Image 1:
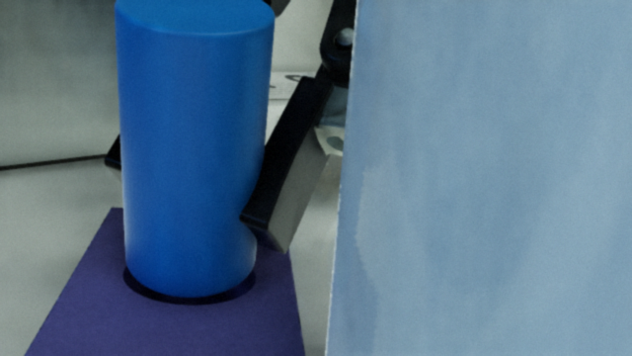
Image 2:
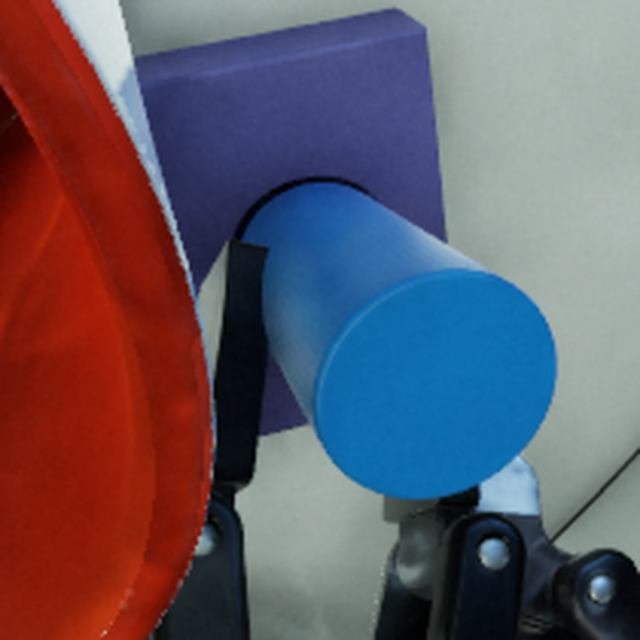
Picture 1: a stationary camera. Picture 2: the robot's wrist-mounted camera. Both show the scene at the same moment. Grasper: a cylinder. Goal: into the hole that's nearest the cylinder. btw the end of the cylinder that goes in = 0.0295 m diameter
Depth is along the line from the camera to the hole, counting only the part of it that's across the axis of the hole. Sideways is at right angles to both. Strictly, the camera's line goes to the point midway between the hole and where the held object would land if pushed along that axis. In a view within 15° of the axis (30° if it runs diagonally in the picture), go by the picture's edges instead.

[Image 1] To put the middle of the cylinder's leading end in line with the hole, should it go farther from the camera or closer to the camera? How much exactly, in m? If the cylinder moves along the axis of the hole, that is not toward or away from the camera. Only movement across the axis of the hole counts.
0.000 m

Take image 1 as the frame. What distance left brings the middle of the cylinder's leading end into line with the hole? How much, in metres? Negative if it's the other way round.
0.000

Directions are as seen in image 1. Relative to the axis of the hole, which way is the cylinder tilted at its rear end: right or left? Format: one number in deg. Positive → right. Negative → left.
-2

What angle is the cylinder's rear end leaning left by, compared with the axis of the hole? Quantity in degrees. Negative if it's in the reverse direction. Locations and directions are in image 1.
2

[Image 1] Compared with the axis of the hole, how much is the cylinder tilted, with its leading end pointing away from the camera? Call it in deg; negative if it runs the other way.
15
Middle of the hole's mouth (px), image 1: [190, 274]
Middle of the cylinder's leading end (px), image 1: [191, 256]
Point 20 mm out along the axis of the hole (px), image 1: [195, 193]
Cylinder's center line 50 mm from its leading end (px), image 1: [197, 51]
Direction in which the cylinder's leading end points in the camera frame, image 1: [-0.12, 0.85, 0.51]
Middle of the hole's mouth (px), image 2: [312, 250]
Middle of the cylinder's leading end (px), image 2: [319, 262]
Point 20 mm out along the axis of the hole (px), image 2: [344, 309]
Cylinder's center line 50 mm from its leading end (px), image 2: [414, 365]
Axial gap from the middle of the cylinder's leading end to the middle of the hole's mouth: 0.005 m
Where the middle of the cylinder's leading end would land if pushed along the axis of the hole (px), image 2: [312, 249]
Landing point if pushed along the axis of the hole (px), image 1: [190, 274]
